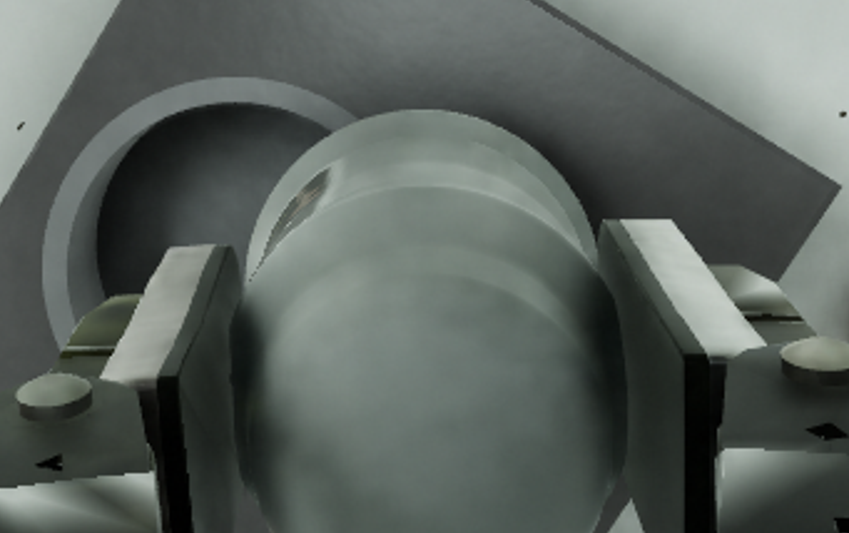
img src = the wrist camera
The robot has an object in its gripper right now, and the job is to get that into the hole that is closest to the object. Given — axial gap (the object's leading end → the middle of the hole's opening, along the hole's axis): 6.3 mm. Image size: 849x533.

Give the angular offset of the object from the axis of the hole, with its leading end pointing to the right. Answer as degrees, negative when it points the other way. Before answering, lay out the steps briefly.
Leading end at [421, 282]
50 mm back along its center line: [425, 392]
If it were straight, that would be at [437, 392]
The difference has a component of 11.5 px to the left
At about 11.03 px/mm, that's 11.5 / 11.03 = 1.0 mm
Its tail end leans asin(1.0 / 50) = 1° that way, so its leading end points to the right
Final answer: 1
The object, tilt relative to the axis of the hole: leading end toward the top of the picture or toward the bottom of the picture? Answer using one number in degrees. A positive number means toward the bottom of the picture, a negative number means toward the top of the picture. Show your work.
Leading end at [421, 282]
50 mm back along its center line: [425, 392]
If it were straight, that would be at [437, 392]
The difference has a component of 0.6 px toward the bottom of the picture
At about 10.72 px/mm, that's 0.6 / 10.72 = 0.1 mm
Its tail end leans asin(0.1 / 50) = 0° that way
Final answer: 0
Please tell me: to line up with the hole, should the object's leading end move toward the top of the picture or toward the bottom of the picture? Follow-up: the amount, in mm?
0.4 mm down
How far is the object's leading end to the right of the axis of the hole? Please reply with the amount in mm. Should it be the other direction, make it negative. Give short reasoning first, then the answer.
Leading end at [421, 282], hole at [236, 274]
Gap along the axis ≈ 6.3 mm
Pushed straight in, it lands at [419, 273]
Its miss has a component of 182.8 px to the right
Scale that way ≈ 7.63 px/mm
Offset = 182.8 / 7.63 = 24.0 mm
Final answer: 24.0
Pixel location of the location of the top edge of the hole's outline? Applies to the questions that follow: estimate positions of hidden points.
[236, 102]
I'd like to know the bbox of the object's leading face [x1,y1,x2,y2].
[249, 110, 596, 451]
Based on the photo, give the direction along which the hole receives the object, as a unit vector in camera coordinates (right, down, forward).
[0.06, -0.11, 0.99]
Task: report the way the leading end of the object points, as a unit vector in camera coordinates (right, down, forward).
[0.08, -0.11, 0.99]
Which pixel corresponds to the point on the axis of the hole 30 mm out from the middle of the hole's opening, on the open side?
[209, 326]
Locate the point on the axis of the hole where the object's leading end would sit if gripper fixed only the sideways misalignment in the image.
[232, 283]
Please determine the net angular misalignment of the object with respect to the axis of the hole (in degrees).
1
